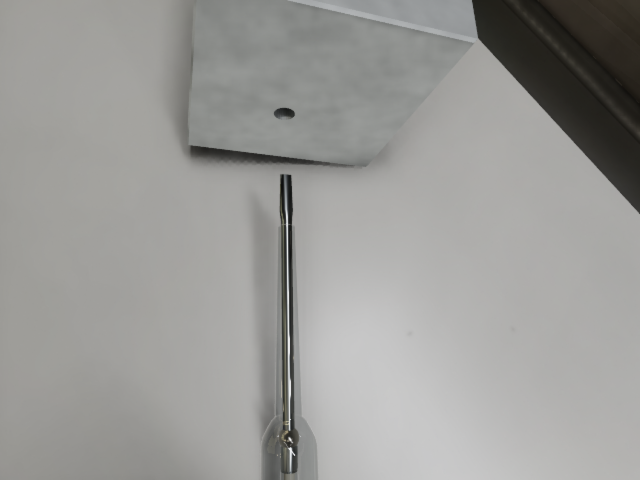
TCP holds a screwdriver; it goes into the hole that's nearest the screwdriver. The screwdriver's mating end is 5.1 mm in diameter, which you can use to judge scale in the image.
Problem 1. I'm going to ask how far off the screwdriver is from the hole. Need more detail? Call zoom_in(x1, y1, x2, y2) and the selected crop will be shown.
zoom_in(180, 20, 440, 280)
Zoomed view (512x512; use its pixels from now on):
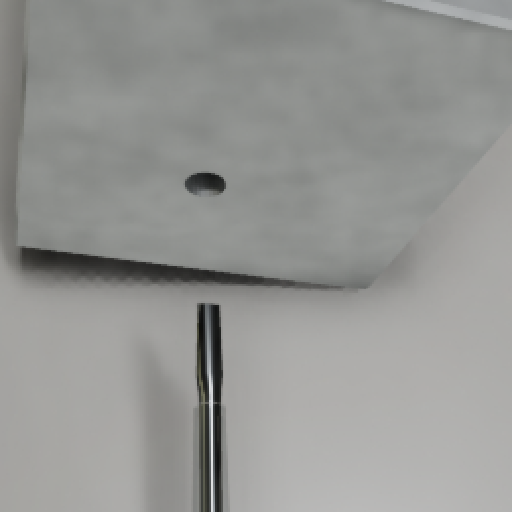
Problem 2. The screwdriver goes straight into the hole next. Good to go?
No. Tilt the screwdriver's rear end 10.2 degrees towards the camera, pivoting on its leading end. Shift the screwdriver 0.15 cm away from the camera. Then guide it straight in.
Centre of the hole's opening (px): [205, 185]
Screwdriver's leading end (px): [208, 304]
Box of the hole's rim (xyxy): [184, 172, 226, 196]
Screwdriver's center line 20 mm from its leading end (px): [210, 454]
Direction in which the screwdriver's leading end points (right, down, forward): [-0.02, -0.99, 0.13]
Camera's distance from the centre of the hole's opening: 12.9 cm
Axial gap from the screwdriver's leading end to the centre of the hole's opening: 1.93 cm
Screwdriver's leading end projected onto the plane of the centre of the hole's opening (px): [208, 178]
